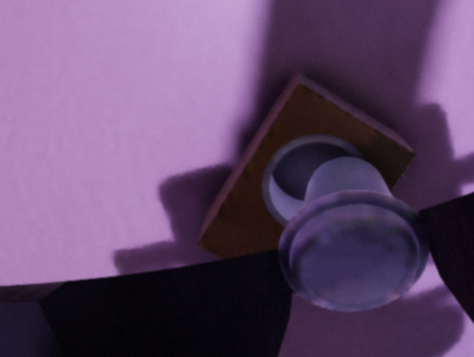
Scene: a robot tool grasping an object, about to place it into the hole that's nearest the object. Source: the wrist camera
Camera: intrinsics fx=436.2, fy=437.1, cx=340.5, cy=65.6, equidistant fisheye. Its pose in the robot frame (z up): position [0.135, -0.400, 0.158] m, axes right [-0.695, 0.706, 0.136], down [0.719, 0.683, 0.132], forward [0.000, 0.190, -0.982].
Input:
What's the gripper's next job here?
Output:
Tilt the object's tail end 5.9° to the right and 3.5° toward the viewer, pivoting on its leading end. Move the object 9 mm to the left and 3 mm toward the viewer. Then guide it straight in.
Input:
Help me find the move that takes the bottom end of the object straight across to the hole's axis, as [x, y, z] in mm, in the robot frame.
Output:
[6.0, -6.9, 0.0]
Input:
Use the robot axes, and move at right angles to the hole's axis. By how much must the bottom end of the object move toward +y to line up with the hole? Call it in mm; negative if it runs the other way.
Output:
-7
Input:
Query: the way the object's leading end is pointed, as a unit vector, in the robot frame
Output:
[-0.12, 0.00, -0.99]
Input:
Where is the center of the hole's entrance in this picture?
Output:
(317, 187)
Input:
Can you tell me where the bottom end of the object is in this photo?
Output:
(345, 189)
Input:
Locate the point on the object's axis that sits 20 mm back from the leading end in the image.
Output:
(350, 222)
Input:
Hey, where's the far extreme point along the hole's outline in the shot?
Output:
(329, 227)
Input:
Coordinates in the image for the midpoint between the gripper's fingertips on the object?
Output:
(352, 241)
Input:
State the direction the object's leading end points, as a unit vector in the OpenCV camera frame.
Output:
[-0.05, -0.22, 0.98]
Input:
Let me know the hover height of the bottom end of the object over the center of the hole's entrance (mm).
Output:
1
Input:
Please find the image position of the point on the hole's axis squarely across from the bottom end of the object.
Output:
(317, 189)
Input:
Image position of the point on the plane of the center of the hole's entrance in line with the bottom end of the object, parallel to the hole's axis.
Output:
(345, 187)
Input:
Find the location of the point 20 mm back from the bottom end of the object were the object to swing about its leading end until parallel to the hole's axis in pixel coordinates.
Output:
(356, 217)
